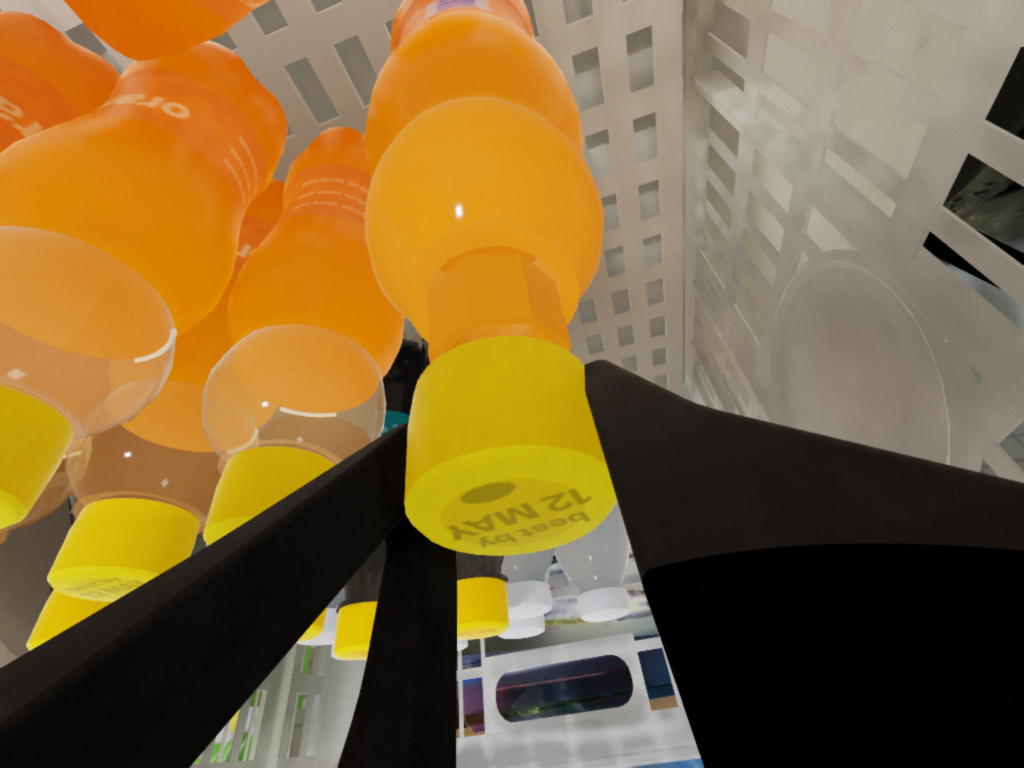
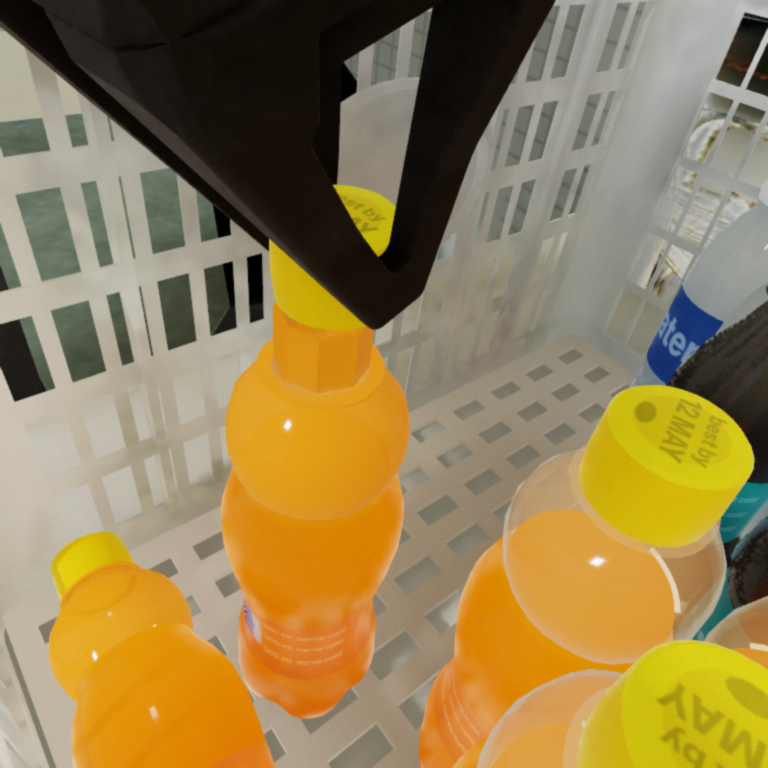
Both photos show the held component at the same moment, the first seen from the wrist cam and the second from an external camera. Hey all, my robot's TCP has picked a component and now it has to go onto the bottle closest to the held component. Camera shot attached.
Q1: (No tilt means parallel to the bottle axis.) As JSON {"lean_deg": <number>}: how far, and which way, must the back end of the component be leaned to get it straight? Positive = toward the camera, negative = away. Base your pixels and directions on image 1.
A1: {"lean_deg": -3}

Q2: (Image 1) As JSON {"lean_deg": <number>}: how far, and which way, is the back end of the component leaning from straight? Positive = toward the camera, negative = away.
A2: {"lean_deg": 3}

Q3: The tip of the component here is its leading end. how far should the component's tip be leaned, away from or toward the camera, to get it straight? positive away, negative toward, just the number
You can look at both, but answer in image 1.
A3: -3°

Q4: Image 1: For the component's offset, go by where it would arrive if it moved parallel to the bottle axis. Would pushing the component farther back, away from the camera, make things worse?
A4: Yes

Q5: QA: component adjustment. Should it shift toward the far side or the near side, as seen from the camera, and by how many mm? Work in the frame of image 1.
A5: Near side, 2.6 mm
